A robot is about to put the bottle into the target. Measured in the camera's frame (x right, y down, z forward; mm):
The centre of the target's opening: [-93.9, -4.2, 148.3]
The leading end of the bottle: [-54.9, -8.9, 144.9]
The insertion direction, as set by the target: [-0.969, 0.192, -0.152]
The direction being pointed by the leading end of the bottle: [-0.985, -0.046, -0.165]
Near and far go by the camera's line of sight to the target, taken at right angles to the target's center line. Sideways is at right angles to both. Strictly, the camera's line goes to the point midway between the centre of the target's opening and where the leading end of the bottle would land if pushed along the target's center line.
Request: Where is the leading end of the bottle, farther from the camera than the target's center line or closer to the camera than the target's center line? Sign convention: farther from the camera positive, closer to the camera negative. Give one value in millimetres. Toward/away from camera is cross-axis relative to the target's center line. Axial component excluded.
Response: -9.6

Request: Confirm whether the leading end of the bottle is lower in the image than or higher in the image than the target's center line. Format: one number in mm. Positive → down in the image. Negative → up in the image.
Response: 1.7

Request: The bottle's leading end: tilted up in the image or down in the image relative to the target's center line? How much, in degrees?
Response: up, 13.7°
